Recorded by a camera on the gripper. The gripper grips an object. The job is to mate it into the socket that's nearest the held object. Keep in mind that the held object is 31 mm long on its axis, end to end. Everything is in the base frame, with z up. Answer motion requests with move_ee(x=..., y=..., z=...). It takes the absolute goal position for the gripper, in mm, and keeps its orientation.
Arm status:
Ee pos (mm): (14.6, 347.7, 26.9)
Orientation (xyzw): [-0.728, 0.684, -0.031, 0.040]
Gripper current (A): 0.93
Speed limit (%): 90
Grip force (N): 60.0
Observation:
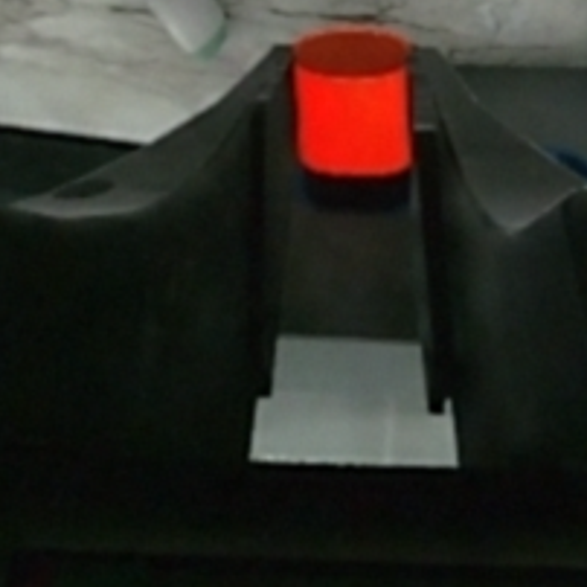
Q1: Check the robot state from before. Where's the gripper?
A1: (14.6, 347.7, 26.9)
